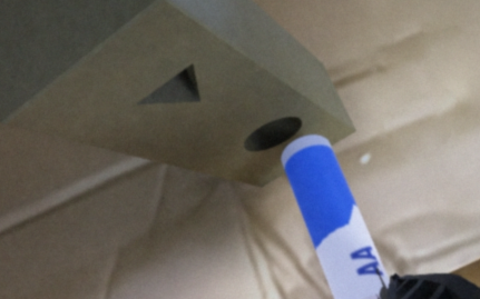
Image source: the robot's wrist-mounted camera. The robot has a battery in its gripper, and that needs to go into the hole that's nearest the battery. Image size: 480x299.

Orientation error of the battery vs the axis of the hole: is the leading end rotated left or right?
Right

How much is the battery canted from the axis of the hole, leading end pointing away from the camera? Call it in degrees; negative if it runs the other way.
15

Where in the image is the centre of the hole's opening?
[273, 134]

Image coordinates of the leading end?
[304, 149]

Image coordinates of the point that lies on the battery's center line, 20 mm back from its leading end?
[328, 208]

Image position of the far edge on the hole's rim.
[278, 144]

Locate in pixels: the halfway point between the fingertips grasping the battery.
[357, 274]

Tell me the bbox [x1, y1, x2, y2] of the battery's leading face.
[280, 132, 328, 166]

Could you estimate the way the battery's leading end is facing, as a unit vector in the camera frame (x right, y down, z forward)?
[-0.33, -0.85, 0.42]

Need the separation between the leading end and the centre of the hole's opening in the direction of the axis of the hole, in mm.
8.0

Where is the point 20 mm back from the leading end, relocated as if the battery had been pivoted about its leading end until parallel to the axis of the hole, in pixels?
[334, 212]

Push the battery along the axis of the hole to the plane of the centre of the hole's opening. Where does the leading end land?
[293, 125]

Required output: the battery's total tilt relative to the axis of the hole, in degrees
15
